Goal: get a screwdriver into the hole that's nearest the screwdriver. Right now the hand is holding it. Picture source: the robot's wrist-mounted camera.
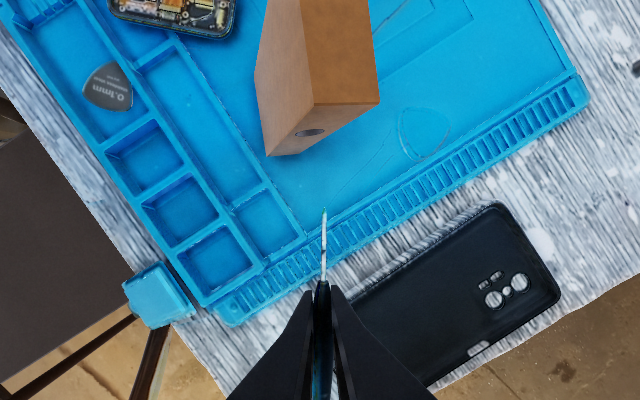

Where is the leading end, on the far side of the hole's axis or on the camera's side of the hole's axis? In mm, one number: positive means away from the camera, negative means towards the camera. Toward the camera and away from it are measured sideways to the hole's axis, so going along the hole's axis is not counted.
4

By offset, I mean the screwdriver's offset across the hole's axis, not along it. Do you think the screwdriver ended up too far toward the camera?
No

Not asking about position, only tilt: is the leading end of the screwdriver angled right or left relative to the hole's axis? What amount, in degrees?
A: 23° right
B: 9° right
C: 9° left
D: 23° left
B

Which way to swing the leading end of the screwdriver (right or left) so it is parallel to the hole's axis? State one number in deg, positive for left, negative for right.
9

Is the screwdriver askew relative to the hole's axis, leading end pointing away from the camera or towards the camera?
away

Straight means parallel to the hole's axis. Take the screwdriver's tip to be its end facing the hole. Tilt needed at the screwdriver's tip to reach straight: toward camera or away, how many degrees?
Toward, 7°

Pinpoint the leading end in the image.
(324, 207)

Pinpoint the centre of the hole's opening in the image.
(309, 132)

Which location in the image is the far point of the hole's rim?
(310, 135)

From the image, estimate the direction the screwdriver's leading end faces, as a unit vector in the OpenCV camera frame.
[0.02, -1.00, 0.04]

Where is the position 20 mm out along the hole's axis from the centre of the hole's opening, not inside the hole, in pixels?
(316, 178)

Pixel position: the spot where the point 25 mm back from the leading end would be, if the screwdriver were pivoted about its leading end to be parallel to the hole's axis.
(331, 259)

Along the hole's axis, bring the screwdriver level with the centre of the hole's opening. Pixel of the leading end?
(313, 134)

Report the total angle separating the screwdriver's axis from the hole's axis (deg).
11
